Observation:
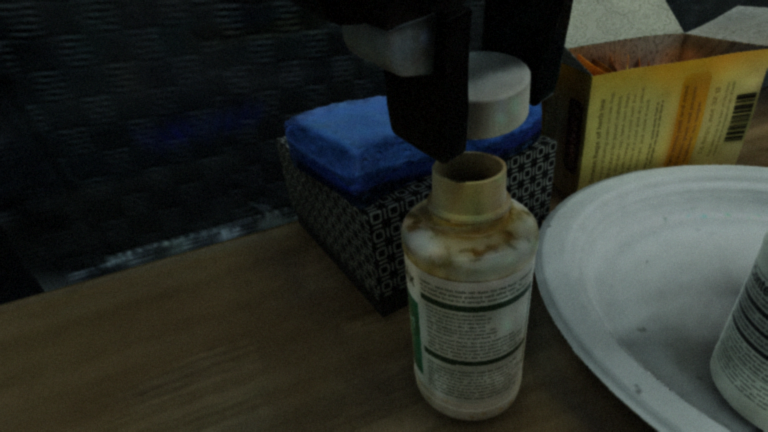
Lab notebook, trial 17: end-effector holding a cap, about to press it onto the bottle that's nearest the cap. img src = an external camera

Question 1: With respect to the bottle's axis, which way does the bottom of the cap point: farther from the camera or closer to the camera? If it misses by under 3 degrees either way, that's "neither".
farther

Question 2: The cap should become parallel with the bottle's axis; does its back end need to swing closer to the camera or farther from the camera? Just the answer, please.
farther

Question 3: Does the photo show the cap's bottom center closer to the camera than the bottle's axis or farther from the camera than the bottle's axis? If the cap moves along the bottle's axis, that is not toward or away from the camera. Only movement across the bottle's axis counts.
farther

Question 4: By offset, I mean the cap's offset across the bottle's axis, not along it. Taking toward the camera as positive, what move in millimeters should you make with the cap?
1.1 mm
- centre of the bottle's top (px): [468, 165]

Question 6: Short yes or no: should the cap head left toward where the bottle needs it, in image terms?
Yes

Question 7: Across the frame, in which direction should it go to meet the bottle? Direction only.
left
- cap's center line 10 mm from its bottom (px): [476, 77]
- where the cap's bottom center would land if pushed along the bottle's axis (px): [475, 164]
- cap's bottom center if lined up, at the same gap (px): [469, 112]
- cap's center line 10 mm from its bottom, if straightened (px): [476, 74]
